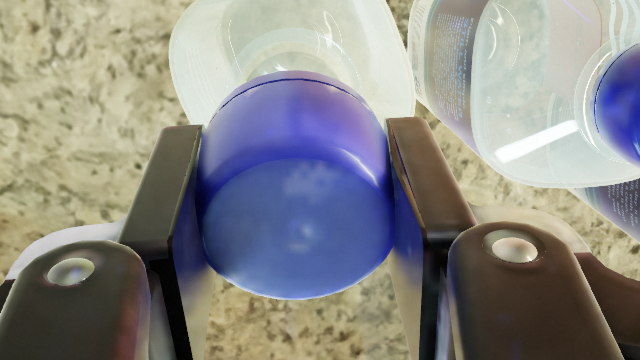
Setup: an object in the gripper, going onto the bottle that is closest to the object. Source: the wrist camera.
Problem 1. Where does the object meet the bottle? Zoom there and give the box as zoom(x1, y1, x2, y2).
zoom(160, 0, 460, 300)
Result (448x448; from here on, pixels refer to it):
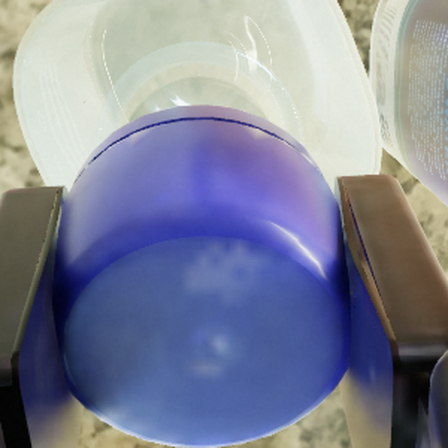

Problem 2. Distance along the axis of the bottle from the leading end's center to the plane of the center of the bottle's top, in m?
Unclear when looking along the axis: roughly 0.022 to 0.036 m. A look from the side would help.

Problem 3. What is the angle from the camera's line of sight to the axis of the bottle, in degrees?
10.8°

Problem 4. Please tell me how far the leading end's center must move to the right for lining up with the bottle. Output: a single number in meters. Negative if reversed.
0.000

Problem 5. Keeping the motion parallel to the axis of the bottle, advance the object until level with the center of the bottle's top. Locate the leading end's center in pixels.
(201, 167)

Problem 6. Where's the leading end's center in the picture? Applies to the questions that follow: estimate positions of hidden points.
(200, 217)

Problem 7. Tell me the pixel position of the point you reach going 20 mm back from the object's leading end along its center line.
(204, 337)

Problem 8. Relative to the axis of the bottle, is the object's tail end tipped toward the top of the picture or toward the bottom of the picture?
Down

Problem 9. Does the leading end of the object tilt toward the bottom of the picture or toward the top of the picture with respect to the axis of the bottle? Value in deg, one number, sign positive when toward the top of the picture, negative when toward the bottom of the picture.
+20.4

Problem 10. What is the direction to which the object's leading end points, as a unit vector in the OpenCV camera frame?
[-0.05, -0.60, 0.80]

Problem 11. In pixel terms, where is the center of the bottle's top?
(198, 171)

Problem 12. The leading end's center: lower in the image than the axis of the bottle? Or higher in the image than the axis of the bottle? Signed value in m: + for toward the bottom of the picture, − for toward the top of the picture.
0.000
